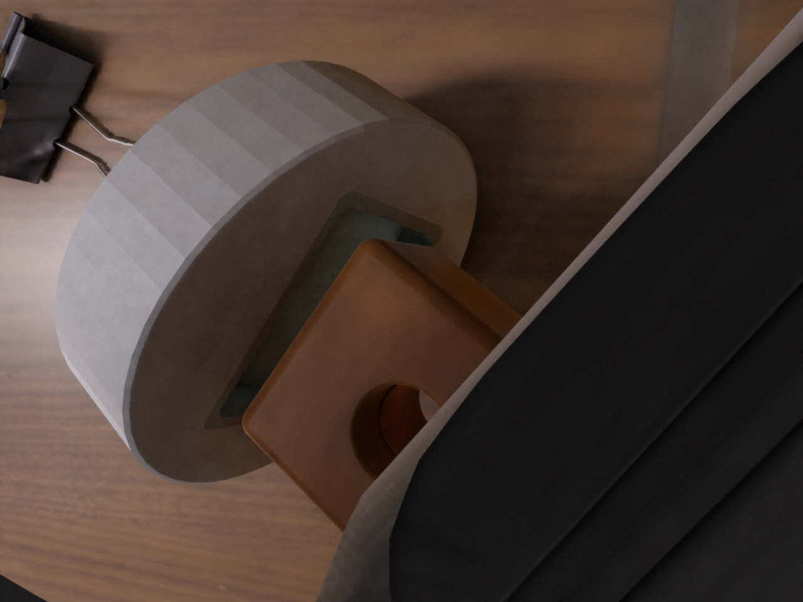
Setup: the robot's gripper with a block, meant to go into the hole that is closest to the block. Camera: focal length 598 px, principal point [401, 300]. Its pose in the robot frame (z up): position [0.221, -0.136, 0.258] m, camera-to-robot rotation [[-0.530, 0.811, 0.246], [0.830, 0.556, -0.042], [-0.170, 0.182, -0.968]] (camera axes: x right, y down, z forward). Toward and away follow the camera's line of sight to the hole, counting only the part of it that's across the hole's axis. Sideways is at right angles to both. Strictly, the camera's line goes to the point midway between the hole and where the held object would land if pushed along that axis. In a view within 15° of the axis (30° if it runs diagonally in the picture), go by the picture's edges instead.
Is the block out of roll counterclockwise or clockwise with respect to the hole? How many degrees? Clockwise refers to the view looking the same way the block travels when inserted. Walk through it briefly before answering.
Across its leading end, its midline runs from [282, 404] to [398, 239]
Matched to the hole, that would run from [282, 404] to [399, 239]
So it's rolled about 0°
So: 0 degrees

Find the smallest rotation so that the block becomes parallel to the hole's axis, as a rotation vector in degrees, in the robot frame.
[8, -1, 3]

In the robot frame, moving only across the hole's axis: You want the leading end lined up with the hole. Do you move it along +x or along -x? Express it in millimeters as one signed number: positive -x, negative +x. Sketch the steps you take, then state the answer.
Move toward the bottom of the picture ≈ -0.3 mm, along [0.93, -0.15, 0.35]
Move to the far side ≈ 4.8 mm, along [0.38, 0.36, -0.85]
x: -0.3 × 0.93 + 4.8 × 0.38 = 1.5 mm
So: -1.5

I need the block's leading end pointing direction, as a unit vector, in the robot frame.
[-0.05, -0.97, -0.25]

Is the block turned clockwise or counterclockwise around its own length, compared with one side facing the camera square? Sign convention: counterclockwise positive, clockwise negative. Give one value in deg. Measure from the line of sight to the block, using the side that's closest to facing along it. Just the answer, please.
21

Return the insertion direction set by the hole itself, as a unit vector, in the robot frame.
[0.00, -0.92, -0.39]

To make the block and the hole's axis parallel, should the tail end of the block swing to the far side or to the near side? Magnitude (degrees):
Near side, 9 degrees

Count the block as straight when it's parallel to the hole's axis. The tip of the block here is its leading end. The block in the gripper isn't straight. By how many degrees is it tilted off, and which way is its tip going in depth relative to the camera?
9°, tip toward the camera

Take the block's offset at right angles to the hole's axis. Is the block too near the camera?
Yes

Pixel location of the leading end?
[338, 325]

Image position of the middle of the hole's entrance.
[334, 320]

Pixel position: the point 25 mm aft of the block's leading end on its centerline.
[414, 394]

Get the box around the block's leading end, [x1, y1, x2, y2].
[233, 232, 426, 421]

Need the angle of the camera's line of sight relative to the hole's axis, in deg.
62 degrees

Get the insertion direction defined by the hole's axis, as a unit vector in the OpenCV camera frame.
[-0.70, -0.58, 0.42]

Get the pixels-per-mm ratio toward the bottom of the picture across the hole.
4.0

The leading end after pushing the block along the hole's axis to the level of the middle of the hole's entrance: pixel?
[326, 315]

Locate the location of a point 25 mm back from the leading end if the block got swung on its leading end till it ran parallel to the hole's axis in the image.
[410, 392]
